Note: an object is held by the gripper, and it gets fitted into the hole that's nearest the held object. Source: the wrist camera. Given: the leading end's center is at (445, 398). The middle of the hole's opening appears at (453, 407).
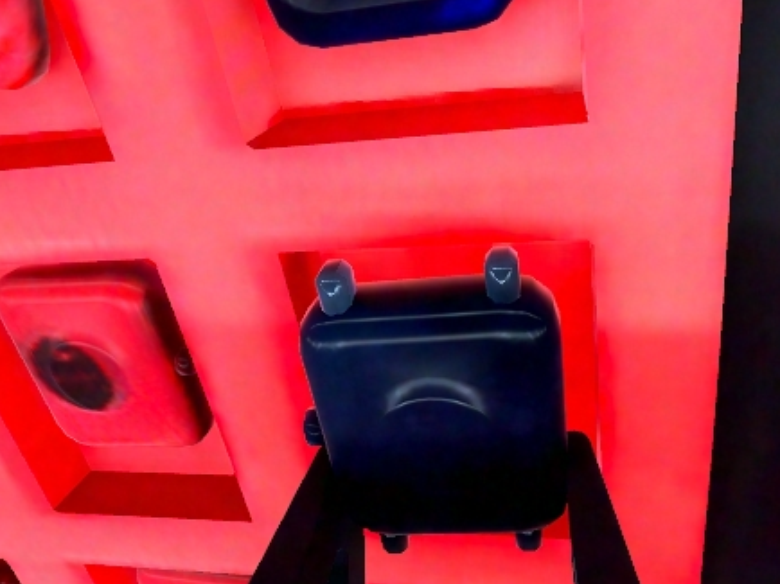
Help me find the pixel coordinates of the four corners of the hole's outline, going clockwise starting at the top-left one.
(275, 250), (595, 237), (605, 541), (353, 527)

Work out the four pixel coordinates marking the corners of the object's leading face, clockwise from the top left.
(298, 283), (556, 263), (570, 497), (358, 503)

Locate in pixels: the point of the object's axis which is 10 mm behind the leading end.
(438, 444)

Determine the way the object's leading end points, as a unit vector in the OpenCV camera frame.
[0.08, -0.52, 0.85]

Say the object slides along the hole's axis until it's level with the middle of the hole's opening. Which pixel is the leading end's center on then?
(459, 353)

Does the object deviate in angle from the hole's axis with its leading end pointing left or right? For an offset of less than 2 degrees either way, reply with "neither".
left

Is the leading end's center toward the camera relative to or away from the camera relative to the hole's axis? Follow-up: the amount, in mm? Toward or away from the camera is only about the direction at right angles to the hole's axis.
toward, 11 mm

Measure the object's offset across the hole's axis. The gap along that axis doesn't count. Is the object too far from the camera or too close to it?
Too close to the camera, by 11 mm.

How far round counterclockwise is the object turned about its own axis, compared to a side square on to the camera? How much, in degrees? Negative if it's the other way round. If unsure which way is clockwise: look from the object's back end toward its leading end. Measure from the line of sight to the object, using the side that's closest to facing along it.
14

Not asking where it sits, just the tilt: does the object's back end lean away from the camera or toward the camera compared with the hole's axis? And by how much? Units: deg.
toward, 2 degrees

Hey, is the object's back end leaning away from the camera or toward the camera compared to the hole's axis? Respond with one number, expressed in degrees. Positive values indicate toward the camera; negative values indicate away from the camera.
2

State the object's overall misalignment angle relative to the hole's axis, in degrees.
6 degrees
